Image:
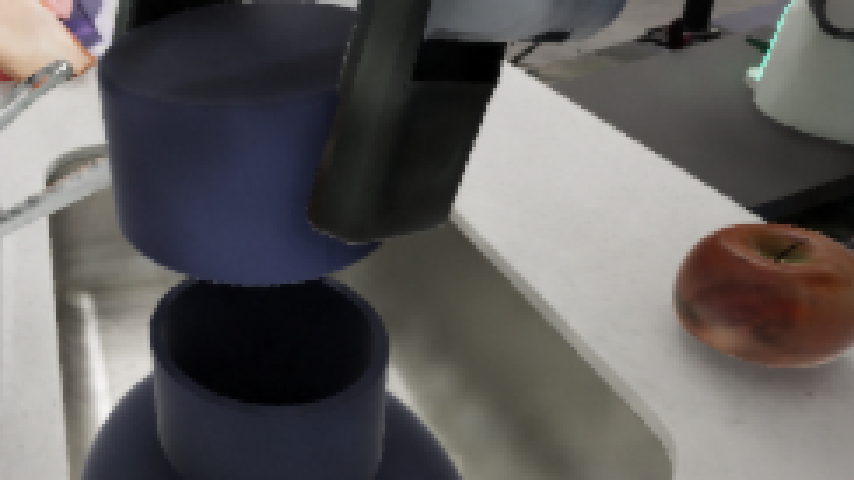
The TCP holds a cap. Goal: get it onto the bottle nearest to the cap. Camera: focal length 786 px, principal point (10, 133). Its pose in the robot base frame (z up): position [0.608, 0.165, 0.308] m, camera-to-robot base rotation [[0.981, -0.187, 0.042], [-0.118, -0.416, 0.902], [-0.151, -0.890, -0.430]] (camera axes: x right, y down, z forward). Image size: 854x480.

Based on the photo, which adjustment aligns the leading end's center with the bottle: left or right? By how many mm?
2 mm right

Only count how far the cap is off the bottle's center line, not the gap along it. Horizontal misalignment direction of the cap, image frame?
left

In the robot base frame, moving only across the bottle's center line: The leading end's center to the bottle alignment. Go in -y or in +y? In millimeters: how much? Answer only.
7 mm -y

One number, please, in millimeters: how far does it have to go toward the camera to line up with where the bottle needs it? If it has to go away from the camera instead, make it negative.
+7 mm

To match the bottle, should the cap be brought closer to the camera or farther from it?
Closer

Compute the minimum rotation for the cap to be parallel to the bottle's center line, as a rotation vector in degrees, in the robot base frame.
[0, 1, 0]

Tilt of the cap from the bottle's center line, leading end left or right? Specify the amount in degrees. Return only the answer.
1° right

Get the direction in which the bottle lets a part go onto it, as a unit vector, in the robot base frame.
[0.00, 0.00, -1.00]
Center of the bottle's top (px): (263, 329)
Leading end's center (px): (250, 205)
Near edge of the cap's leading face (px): (250, 289)
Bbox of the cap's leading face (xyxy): [116, 142, 398, 289]
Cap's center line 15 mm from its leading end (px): (245, 121)
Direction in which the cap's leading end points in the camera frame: [0.18, 0.89, 0.43]
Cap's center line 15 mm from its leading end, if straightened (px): (248, 120)
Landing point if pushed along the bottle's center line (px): (252, 300)
